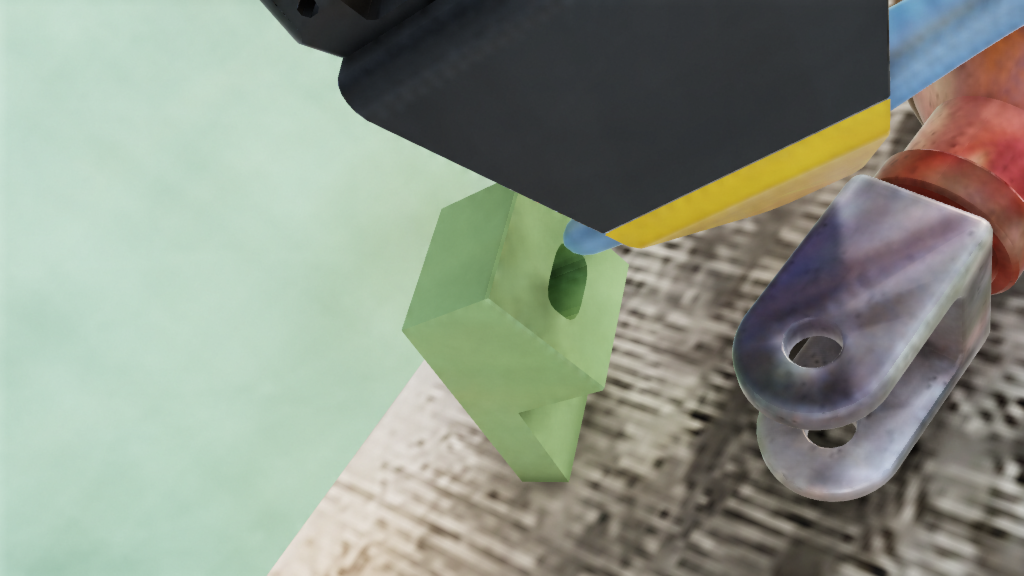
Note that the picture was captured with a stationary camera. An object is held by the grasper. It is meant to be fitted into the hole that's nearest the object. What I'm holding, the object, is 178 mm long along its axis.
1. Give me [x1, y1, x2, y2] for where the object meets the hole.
[430, 140, 670, 380]
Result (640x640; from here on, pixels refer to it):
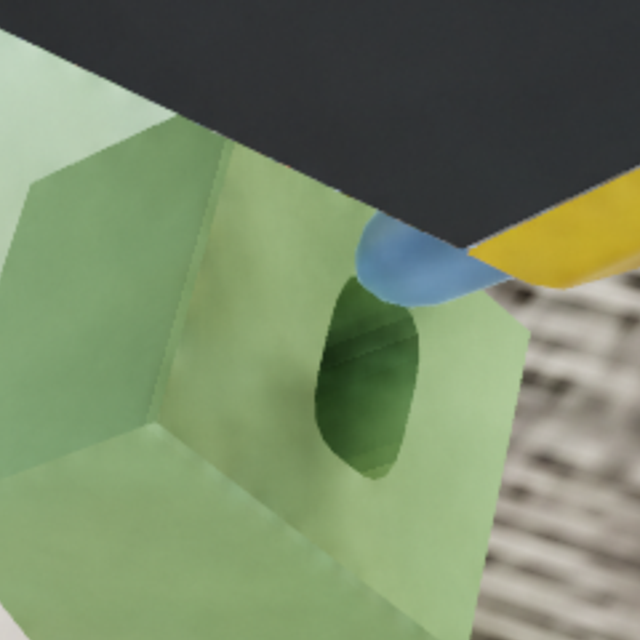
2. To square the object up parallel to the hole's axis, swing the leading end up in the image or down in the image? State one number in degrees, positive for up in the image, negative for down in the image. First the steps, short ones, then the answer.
Leading end at (362, 279)
10 mm back along its center line: (493, 204)
If it were straight, that would be at (485, 231)
The difference has a component of 23.5 px up in the image
At about 16.57 px/mm, that's 23.5 / 16.57 = 1.4 mm
Its tail end leans asin(1.4 / 10) = 8° that way, so its leading end points down in the image
=> +8
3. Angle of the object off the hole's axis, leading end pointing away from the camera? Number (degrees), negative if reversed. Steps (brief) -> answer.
If it were straight, the object would be seen about 52° from end-on
It's seen about 66° from end-on
Its tail end leans 66 - 52 = 14° farther from the camera, so its leading end points closer to the camera
=> -14
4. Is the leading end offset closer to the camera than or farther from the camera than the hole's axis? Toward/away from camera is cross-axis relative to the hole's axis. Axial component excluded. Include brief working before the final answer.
Leading end at (362, 279), hole at (368, 375)
Gap along the axis ≈ 4.5 mm
Pushed straight in, it lands at (310, 299)
Its miss has a component of 27.3 px closer to the camera
Scale that way ≈ 9.82 px/mm
Offset = 27.3 / 9.82 = 2.8 mm
=> Closer
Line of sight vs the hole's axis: 52°
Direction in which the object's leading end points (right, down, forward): [-0.77, 0.44, 0.47]
